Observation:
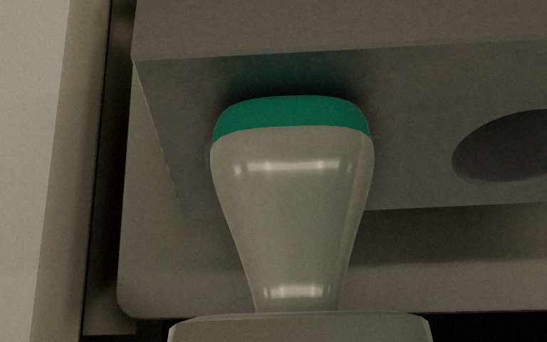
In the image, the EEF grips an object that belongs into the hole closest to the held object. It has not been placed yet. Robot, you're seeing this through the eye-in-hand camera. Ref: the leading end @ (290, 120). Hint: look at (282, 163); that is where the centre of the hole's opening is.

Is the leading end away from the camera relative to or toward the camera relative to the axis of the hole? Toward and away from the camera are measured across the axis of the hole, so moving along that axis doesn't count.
Toward
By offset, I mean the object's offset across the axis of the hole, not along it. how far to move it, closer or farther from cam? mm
farther, 14.2 mm
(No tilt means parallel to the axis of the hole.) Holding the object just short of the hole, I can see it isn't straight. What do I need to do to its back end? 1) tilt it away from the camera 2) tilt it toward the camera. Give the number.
2
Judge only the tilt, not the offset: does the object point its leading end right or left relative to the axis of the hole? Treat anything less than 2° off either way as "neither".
neither
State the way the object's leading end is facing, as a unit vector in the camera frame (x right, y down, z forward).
[-0.02, -0.87, 0.50]
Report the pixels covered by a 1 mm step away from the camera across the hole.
2.8
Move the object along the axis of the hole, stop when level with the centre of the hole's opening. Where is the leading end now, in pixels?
(290, 118)
